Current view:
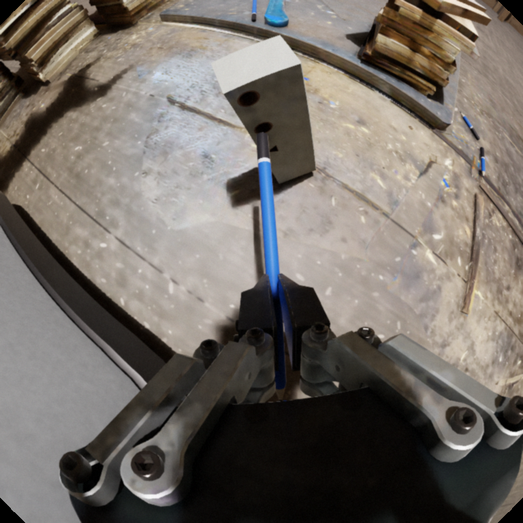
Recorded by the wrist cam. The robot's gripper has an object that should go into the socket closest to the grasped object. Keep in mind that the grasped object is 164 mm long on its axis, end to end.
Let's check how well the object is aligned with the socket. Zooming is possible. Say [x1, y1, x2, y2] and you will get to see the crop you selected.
[230, 80, 330, 180]
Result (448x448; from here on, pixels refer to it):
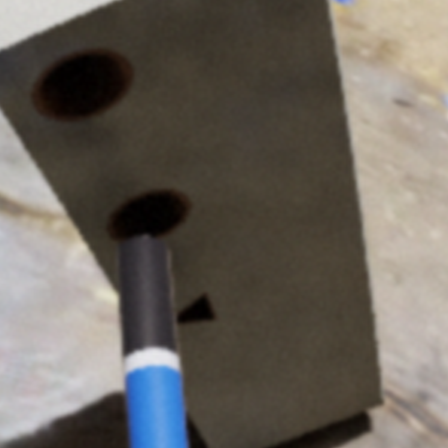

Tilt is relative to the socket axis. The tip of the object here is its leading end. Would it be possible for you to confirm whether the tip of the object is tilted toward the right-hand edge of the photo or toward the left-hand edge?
It is tilted toward the right-hand edge.

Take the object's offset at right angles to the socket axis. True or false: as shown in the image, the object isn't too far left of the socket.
False

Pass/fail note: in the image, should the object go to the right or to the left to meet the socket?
To the right
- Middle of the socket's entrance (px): (149, 217)
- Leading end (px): (141, 243)
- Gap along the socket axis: 6 mm
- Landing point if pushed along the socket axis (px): (128, 214)
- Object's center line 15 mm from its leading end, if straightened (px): (176, 326)
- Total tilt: 15°
